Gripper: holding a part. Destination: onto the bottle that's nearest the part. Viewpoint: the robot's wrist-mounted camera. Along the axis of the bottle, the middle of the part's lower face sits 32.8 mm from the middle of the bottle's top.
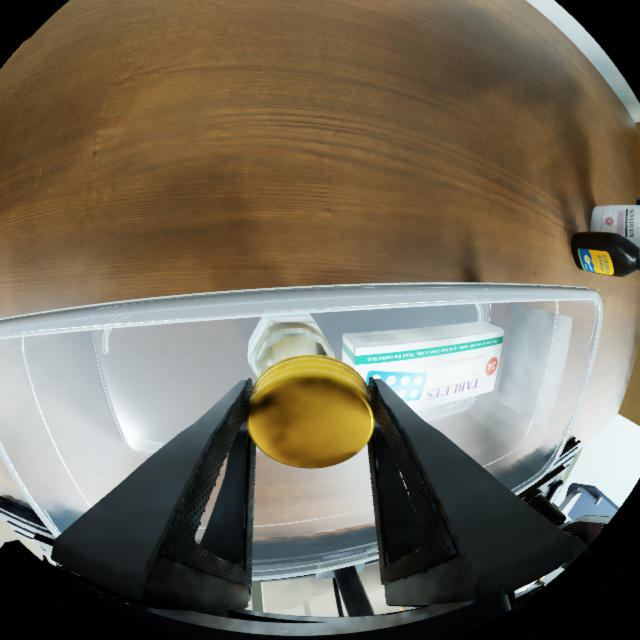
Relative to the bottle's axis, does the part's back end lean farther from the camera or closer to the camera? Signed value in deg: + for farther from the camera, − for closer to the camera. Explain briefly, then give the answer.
Leading end at (310,407)
10 mm back along its center line: (310,426)
If it were straight, that would be at (316,423)
The difference has a component of 1.8 px farther from the camera
At about 2.58 px/mm, that's 1.8 / 2.58 = 0.7 mm
Its back end leans asin(0.7 / 10) = 4° that way, so its leading end points closer to the camera
So: 4

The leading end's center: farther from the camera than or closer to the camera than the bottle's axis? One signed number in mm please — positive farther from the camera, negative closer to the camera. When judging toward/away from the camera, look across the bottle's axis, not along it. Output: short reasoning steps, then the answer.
Leading end at (310,407), bottle at (296,370)
Gap along the axis ≈ 32.8 mm
Pushed straight on, it lands at (296,369)
Its miss has a component of 0.1 px closer to the camera
Scale that way ≈ 2.05 px/mm
Offset = 0.1 / 2.05 = 0.0 mm
So: 0.0

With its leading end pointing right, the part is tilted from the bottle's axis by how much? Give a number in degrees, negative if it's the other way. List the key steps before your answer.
Leading end at (310,407)
10 mm back along its center line: (310,426)
If it were straight, that would be at (316,423)
The difference has a component of 7.1 px left
At about 3.24 px/mm, that's 7.1 / 3.24 = 2.2 mm
Its back end leans asin(2.2 / 10) = 13° that way, so its leading end points right
So: 13

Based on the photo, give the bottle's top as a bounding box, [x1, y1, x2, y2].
[256, 332, 333, 404]

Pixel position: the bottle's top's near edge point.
(283,334)

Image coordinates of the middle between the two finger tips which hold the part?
(310,394)

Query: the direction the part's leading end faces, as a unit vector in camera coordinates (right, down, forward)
[-0.03, -0.35, 0.94]

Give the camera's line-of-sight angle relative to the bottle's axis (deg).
24
